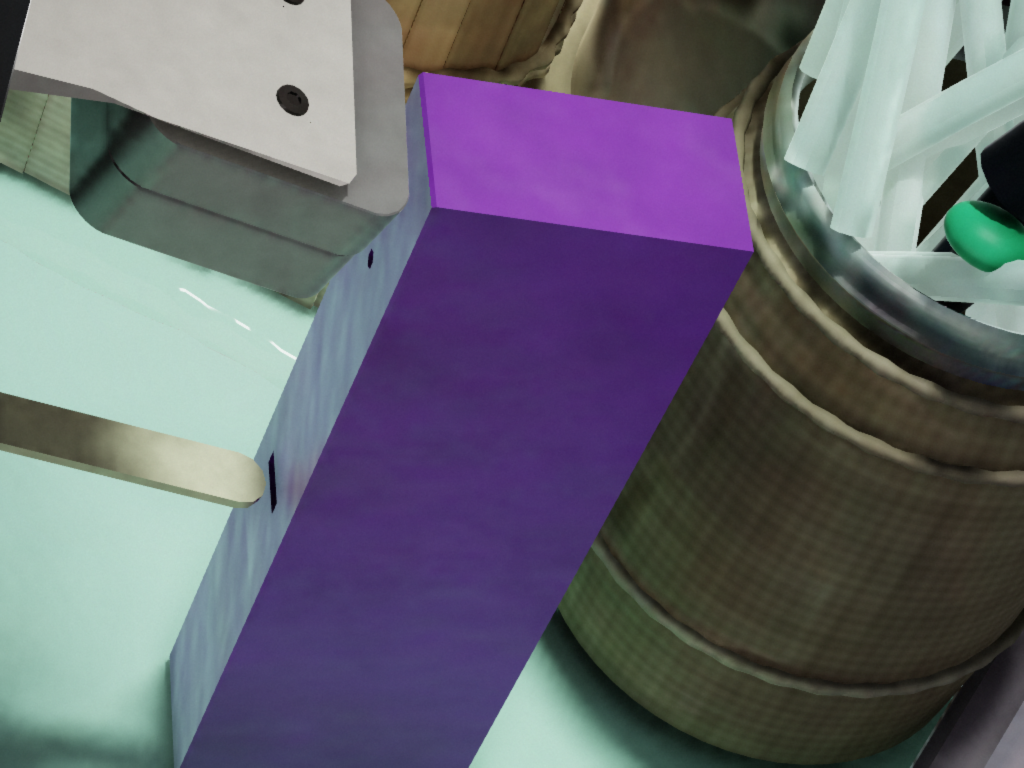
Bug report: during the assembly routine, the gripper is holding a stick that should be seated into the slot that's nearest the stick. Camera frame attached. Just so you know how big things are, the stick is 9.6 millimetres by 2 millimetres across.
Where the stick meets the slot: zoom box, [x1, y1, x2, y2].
[30, 370, 310, 650]
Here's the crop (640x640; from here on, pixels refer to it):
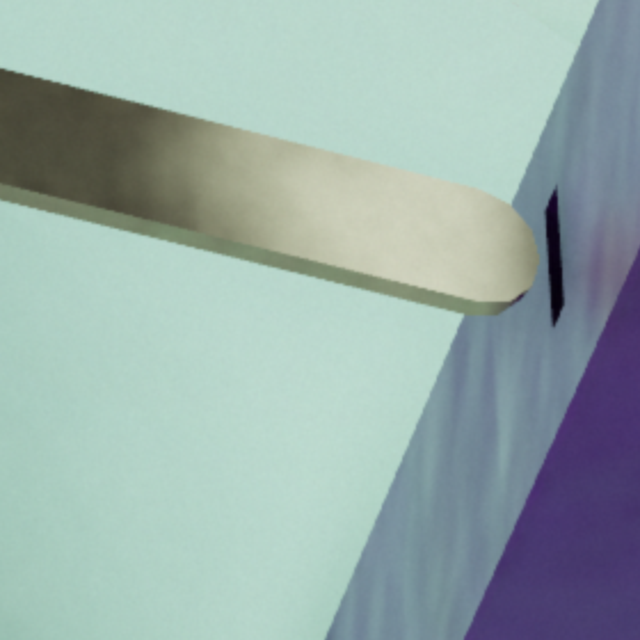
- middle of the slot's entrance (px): (554, 257)
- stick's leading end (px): (534, 267)
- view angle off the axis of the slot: 76°
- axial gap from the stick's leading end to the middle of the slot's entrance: 2.2 mm
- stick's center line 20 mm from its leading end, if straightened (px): (262, 235)
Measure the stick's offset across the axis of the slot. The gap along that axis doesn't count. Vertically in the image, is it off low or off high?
Low
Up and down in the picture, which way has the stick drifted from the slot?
Down
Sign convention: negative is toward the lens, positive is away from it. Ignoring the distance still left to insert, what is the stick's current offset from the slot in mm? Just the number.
-3.2
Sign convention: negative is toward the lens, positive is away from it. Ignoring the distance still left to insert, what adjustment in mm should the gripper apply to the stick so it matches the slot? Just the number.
3.2
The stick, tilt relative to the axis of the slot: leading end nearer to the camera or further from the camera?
further
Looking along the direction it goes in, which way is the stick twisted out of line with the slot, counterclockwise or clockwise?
It's twisted 5° clockwise out of line.
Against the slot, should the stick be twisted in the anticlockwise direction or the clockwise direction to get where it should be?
anticlockwise
